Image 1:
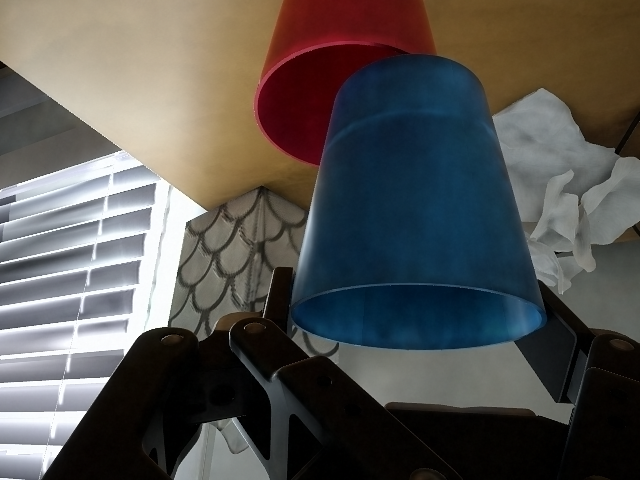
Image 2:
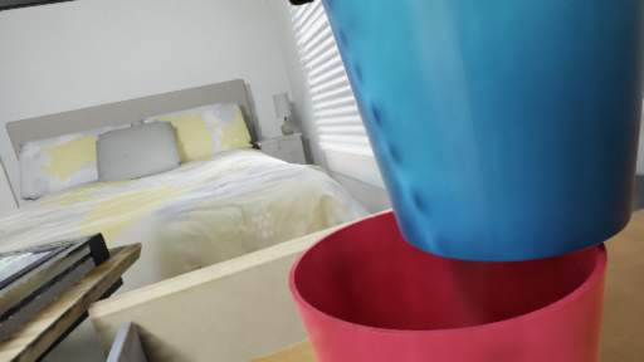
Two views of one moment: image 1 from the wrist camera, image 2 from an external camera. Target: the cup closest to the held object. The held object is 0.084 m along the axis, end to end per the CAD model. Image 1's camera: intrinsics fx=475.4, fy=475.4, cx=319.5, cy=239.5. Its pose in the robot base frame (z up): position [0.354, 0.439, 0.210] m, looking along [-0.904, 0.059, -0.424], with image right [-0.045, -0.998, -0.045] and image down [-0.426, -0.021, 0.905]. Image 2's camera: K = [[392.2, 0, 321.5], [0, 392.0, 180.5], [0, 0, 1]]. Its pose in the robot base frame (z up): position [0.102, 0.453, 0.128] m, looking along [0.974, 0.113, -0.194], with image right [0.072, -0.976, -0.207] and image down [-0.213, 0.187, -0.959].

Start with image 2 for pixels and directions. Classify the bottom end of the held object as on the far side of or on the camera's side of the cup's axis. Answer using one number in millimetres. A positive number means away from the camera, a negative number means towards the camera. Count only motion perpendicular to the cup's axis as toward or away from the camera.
+12.2
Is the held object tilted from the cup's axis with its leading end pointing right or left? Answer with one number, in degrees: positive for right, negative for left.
+1
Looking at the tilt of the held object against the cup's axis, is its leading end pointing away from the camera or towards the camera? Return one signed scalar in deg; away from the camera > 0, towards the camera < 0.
+1
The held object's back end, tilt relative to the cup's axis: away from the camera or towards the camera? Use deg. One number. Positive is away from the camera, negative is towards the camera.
-1
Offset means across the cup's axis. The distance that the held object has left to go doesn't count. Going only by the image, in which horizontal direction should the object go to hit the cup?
Leftward
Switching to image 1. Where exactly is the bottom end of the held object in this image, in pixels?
(407, 109)
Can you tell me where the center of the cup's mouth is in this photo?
(350, 117)
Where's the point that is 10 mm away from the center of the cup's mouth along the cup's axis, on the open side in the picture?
(349, 137)
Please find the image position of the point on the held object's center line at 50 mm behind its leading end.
(409, 227)
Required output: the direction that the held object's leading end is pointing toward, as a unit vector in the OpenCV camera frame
[0.06, -0.91, 0.41]
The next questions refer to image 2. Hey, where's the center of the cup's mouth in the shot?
(429, 247)
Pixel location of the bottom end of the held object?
(502, 216)
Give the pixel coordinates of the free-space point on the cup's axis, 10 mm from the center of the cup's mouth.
(423, 211)
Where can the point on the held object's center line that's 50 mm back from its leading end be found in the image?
(475, 30)
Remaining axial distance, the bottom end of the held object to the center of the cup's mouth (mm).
2.2 mm
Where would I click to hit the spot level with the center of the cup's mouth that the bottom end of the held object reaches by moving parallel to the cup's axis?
(503, 223)
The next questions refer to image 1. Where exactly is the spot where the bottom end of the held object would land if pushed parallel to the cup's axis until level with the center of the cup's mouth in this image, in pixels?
(407, 105)
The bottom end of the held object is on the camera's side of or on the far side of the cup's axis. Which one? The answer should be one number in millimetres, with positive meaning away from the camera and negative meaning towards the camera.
-5.9
